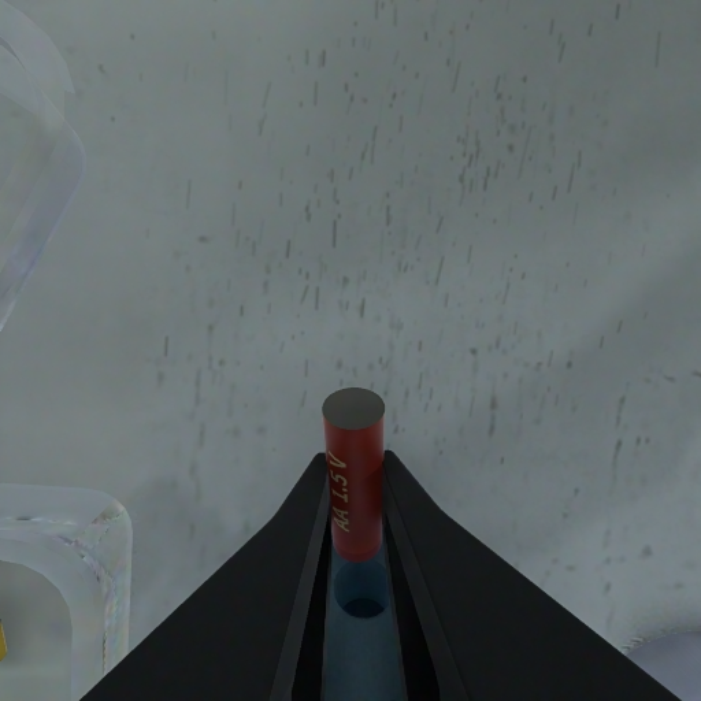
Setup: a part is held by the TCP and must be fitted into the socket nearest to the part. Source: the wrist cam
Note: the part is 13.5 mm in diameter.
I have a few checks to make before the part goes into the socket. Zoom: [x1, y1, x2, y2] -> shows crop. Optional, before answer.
[200, 360, 530, 690]
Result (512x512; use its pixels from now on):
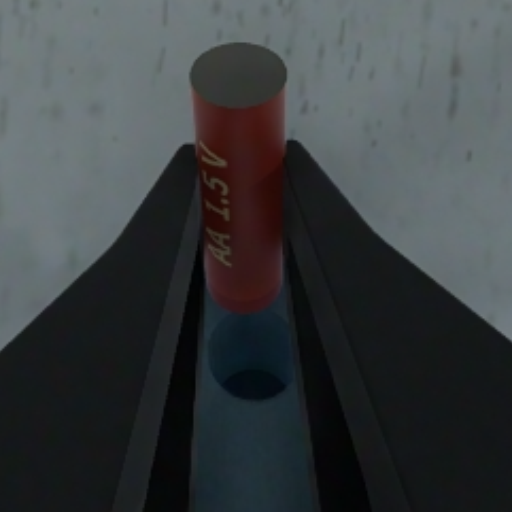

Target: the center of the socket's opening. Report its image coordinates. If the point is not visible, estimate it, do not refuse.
[253, 351]

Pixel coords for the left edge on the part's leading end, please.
[206, 281]

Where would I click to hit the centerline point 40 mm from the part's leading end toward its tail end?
[239, 121]

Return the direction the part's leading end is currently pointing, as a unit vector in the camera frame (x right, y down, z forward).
[0.03, 0.83, 0.56]

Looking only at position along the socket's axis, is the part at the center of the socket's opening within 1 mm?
no

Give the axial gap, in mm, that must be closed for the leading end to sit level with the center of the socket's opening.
16.4 mm

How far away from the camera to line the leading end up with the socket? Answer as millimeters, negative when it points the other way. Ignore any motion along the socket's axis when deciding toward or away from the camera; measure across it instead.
-3.9

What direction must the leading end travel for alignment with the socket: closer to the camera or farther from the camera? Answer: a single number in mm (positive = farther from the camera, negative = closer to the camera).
-3.9

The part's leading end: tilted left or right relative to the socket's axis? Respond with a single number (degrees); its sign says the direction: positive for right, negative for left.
1
